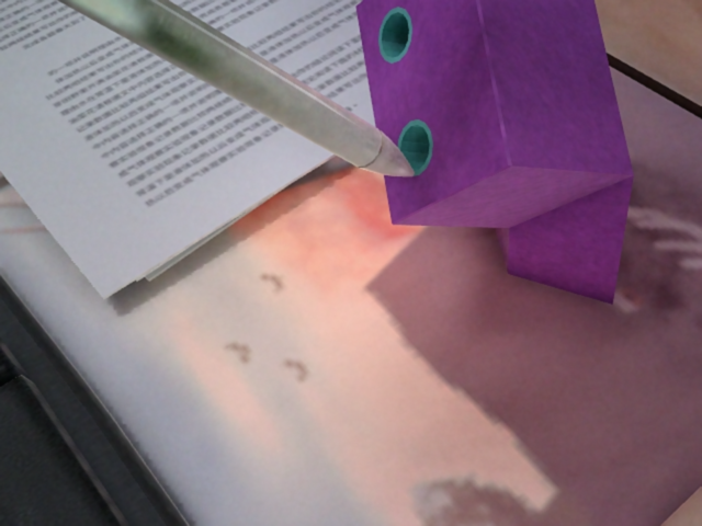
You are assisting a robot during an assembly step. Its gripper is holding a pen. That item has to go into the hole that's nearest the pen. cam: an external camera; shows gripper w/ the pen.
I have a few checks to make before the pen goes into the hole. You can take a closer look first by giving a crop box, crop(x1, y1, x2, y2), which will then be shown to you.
crop(280, 50, 510, 280)
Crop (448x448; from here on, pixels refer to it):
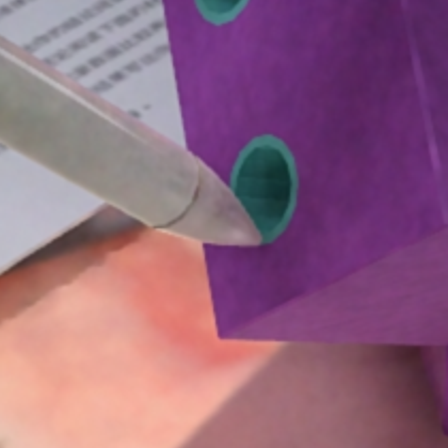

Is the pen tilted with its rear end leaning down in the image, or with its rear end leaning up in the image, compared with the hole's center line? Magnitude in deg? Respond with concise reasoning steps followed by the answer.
Leading end at (257, 240)
30 mm back along its center line: (100, 148)
If it were straight, that would be at (56, 227)
The difference has a component of 82.0 px up in the image
At about 8.7 px/mm, that's 82.0 / 8.7 = 9.4 mm
Its rear end leans asin(9.4 / 30) = 18° that way, so its leading end points down in the image
=> up, 18°

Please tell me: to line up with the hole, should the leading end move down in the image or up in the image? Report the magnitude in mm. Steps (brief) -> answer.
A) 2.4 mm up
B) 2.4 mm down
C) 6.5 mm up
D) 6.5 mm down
Leading end at (257, 240), hole at (262, 189)
Gap along the axis ≈ 5.4 mm
Pushed straight in, it lands at (290, 242)
Its miss has a component of 50.4 px down in the image
Scale that way ≈ 7.8 px/mm
Offset = 50.4 / 7.8 = 6.5 mm
=> C

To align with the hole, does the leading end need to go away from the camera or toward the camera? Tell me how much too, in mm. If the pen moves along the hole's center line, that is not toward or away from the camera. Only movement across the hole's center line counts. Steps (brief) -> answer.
Leading end at (257, 240), hole at (262, 189)
Gap along the axis ≈ 5.4 mm
Pushed straight in, it lands at (290, 242)
Its miss has a component of 32.2 px toward the camera
Scale that way ≈ 4.88 px/mm
Offset = 32.2 / 4.88 = 6.6 mm
=> away, 6.6 mm

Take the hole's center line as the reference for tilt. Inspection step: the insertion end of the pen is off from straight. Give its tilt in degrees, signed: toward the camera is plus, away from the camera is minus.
-10°

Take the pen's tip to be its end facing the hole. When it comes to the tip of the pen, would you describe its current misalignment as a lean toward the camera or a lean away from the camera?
Away

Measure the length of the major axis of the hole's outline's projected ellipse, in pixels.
89 px

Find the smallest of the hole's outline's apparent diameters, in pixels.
55 px

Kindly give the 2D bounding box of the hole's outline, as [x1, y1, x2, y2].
[234, 145, 291, 233]

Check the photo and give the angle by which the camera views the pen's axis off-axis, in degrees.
44°

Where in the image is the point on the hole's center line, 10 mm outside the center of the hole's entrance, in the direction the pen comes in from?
(201, 184)

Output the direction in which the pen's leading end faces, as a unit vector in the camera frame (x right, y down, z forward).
[0.65, 0.29, 0.71]

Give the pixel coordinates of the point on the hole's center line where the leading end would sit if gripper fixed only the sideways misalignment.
(229, 187)
